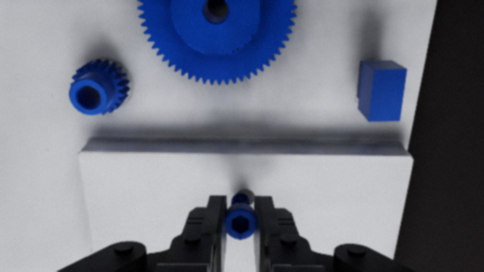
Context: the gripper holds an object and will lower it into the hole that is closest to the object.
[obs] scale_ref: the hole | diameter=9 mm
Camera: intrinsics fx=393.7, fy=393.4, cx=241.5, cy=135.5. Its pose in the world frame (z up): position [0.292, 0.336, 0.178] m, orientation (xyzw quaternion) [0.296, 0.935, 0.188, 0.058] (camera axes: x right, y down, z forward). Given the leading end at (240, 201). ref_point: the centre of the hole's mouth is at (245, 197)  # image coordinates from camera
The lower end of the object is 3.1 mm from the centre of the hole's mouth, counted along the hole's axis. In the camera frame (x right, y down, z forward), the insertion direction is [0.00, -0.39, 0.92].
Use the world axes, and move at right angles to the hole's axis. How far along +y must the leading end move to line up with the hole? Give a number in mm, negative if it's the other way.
1
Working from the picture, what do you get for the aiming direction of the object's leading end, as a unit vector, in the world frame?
[0.14, 0.19, -0.97]
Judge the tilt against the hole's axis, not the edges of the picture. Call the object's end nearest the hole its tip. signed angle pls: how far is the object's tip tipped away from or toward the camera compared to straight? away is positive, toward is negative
+14°
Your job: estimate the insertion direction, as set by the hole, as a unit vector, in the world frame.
[0.00, 0.00, -1.00]
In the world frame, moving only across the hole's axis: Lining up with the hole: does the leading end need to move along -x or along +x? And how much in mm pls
-x, 2 mm
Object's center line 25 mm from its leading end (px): (240, 221)
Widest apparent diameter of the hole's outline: 19 px
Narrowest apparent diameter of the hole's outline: 17 px
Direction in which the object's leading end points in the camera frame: [-0.01, -0.16, 0.99]
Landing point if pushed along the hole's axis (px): (240, 197)
